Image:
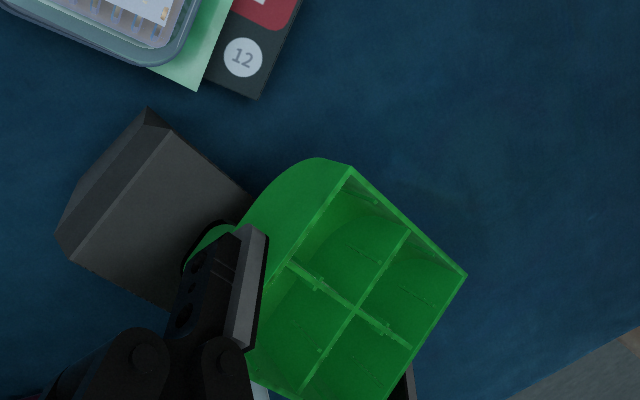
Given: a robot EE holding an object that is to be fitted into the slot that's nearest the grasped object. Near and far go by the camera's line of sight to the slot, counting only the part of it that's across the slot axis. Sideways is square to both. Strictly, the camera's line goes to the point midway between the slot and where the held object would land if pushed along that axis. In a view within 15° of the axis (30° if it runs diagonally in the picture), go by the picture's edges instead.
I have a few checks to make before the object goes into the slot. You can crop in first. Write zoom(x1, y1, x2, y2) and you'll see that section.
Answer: zoom(80, 80, 400, 400)
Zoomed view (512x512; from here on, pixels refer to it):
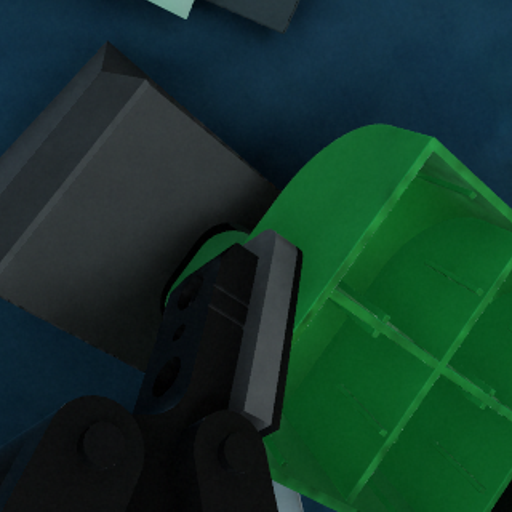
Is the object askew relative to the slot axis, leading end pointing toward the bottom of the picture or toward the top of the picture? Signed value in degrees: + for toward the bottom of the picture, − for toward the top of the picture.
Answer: -7
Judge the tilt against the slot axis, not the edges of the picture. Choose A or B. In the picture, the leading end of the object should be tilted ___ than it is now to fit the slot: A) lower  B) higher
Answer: A
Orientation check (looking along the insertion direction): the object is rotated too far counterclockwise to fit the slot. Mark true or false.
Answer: True
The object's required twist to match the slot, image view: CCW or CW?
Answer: CW
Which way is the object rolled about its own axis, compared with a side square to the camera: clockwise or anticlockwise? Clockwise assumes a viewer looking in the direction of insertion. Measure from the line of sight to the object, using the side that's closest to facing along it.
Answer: Anticlockwise
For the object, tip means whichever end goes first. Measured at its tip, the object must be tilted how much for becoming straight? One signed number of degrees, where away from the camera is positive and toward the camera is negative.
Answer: -7°
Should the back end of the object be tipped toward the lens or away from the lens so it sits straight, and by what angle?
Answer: Away from the lens, 7°
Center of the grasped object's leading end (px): (281, 324)
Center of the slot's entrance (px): (271, 318)
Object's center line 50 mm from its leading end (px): (370, 420)
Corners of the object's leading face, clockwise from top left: (223, 216), (391, 332), (331, 418), (149, 315)
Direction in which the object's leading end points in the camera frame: [-0.46, -0.21, 0.86]
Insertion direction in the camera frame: [-0.60, -0.18, 0.78]
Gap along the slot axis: 5.2 mm
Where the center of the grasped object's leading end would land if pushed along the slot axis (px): (271, 318)
